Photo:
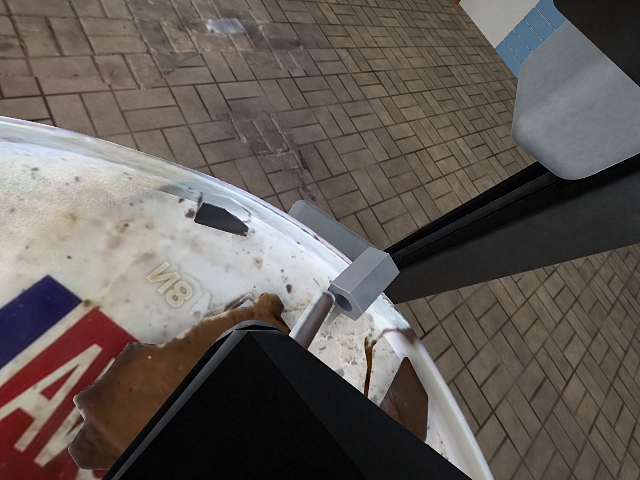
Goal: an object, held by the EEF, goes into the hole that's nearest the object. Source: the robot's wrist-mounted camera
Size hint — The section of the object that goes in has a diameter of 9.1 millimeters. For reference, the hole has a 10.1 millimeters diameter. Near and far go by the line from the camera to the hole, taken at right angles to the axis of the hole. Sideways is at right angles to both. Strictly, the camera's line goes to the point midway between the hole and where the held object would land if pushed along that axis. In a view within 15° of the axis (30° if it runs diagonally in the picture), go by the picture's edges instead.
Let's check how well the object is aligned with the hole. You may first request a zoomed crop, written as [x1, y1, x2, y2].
[260, 260, 360, 360]
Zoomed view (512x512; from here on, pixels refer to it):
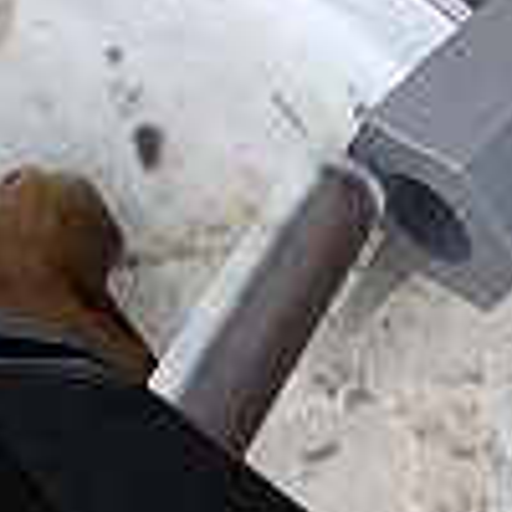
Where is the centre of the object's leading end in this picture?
[346, 177]
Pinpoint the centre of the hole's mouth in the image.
[425, 218]
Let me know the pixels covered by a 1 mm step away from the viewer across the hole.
5.0
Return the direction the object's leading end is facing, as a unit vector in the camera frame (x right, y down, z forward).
[0.51, -0.69, 0.52]
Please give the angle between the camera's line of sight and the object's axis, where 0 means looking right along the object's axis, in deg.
67°
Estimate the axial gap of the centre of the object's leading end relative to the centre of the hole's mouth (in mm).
2 mm
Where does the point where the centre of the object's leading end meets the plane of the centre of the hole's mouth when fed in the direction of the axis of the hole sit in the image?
[357, 166]
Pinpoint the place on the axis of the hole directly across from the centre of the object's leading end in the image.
[414, 229]
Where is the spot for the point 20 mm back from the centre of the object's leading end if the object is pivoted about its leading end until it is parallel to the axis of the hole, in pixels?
[179, 337]
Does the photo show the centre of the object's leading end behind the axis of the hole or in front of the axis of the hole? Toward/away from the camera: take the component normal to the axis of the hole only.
Behind
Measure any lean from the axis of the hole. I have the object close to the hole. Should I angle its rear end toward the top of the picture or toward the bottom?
Top
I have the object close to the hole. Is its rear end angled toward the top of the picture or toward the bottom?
Bottom
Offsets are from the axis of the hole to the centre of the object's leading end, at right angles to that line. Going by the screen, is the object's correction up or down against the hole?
The correction is down on the screen.
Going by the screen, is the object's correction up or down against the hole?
The correction is down on the screen.
